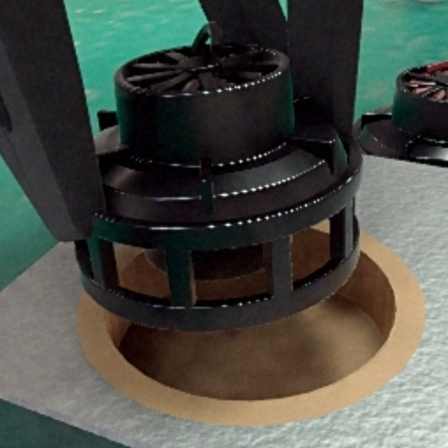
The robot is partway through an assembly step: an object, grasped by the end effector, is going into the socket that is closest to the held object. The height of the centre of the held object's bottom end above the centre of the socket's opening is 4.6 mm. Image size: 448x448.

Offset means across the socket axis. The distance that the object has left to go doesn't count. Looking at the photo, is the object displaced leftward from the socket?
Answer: Yes

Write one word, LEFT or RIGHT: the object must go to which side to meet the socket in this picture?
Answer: RIGHT

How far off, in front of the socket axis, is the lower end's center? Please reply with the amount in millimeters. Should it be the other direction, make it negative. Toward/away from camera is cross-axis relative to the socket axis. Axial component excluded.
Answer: -4.8

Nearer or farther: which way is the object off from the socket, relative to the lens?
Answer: Farther

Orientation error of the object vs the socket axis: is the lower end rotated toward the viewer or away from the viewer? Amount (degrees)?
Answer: toward, 4°
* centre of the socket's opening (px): (248,296)
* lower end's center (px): (218,249)
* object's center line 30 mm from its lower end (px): (198,32)
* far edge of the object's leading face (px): (217,190)
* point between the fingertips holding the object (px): (208,198)
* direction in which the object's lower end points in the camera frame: [0.08, 0.88, 0.47]
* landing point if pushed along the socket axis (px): (219,277)
